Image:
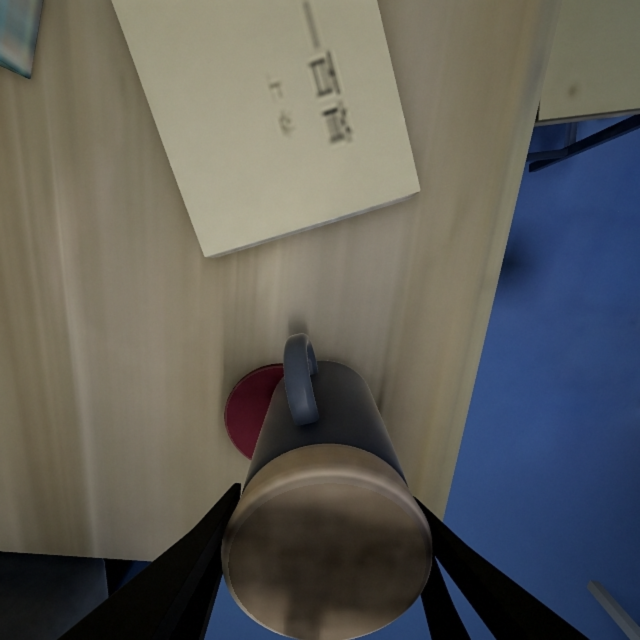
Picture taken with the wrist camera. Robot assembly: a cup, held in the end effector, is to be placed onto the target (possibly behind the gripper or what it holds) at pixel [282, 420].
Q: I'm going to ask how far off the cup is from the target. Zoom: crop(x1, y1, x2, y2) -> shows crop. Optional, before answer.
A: crop(170, 240, 520, 590)
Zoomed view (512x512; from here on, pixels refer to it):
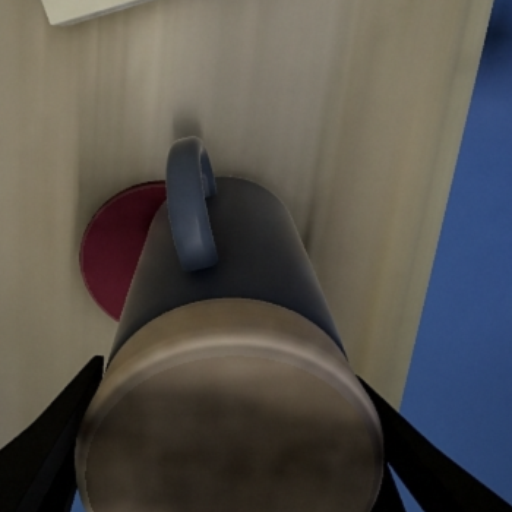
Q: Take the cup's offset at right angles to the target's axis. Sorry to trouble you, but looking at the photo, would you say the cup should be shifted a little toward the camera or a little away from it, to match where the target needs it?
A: away
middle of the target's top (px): (165, 264)
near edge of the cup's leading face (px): (230, 175)
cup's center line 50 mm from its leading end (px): (225, 315)
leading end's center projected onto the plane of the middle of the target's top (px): (222, 244)
